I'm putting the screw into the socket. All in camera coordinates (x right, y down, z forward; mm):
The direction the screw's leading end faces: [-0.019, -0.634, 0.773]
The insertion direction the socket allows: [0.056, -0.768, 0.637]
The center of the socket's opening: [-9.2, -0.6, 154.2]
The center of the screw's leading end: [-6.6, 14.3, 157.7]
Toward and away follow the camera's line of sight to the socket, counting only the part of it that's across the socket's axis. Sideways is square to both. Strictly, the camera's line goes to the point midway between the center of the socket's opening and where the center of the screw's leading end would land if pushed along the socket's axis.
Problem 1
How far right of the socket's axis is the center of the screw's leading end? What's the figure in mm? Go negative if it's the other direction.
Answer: 4.3

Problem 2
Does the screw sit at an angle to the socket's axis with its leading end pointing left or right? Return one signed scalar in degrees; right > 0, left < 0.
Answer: -3

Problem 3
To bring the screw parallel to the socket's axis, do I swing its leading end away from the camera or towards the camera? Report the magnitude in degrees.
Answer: 11 deg towards

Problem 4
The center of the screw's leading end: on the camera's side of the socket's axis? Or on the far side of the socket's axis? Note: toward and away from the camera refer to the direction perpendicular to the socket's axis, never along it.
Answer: far side
